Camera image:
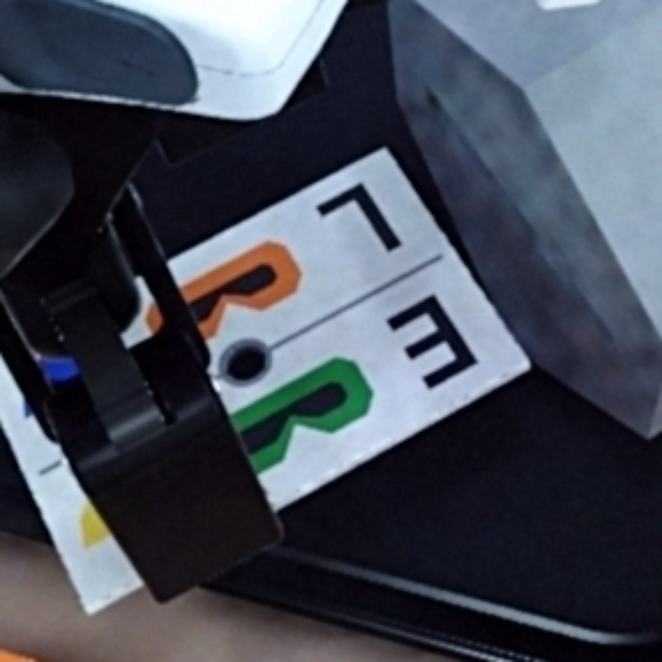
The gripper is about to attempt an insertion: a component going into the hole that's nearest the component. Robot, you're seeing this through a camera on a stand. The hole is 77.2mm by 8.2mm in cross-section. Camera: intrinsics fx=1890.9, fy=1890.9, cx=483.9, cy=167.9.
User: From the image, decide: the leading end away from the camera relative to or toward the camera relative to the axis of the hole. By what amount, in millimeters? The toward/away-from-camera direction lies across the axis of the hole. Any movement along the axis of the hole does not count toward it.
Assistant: Can't tell exactly from this view: probably between 7.0 mm away and 17.0 mm away. A closer look or another angle would help.
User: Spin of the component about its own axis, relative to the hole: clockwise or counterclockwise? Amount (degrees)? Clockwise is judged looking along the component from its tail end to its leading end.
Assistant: Counterclockwise, 13 degrees
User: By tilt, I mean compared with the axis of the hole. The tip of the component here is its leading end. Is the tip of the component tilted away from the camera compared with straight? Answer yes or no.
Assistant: no
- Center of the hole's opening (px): x=517, y=213
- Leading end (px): x=454, y=253
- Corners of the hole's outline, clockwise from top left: x=425, y=82, x=615, y=338, x=613, y=350, x=426, y=97
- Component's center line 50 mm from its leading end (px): x=266, y=355
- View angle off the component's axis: 82 degrees
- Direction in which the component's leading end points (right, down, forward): [0.87, -0.46, 0.18]
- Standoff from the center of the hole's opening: 15.3 mm
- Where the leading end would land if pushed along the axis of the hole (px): x=508, y=219
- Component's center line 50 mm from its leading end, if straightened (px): x=273, y=366
